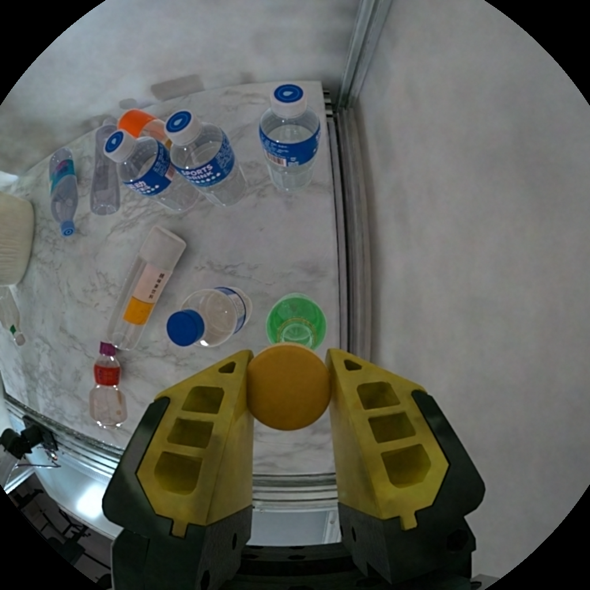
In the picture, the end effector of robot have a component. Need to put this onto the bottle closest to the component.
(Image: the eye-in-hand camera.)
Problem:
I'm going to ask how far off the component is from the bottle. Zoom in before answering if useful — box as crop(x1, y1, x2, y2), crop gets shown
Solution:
crop(200, 270, 400, 470)
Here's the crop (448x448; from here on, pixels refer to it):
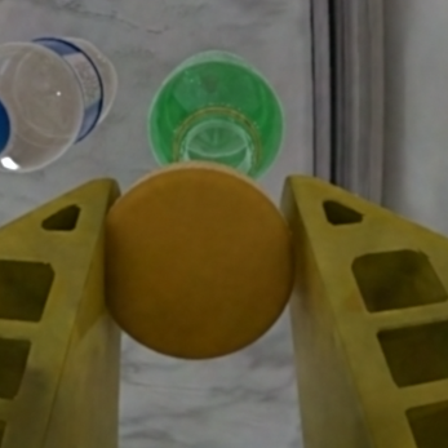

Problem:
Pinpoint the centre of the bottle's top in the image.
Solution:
(217, 159)

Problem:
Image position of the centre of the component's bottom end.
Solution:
(196, 250)

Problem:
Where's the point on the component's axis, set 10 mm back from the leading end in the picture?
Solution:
(194, 265)

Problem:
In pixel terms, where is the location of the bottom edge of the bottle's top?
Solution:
(217, 196)

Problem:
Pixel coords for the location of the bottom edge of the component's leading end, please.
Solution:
(196, 335)

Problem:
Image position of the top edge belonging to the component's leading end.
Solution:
(195, 160)

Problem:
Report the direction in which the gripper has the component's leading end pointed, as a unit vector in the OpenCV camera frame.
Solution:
[-0.01, 0.14, 0.99]

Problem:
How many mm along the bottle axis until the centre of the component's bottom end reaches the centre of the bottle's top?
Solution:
Can't tell exactly when looking along the axis: probably 87 to 105 mm. A side view would settle it.

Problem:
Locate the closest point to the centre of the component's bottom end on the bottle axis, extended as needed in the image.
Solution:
(222, 288)

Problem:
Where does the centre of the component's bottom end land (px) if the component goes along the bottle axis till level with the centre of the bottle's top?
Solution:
(204, 138)

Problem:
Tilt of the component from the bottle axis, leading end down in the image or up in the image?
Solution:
Down

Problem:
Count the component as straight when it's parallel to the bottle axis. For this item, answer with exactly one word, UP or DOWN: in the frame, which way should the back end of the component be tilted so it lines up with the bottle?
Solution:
DOWN

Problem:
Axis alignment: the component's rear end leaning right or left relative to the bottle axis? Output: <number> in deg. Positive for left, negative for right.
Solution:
-1

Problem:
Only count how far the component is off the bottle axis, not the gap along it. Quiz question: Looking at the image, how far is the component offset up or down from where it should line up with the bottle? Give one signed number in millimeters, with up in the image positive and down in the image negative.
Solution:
+7 mm

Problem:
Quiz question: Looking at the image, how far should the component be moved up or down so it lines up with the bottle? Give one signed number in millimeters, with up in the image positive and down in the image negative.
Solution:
-7 mm

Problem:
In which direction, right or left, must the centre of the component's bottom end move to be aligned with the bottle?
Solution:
Right

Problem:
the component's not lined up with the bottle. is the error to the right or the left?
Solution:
to the left
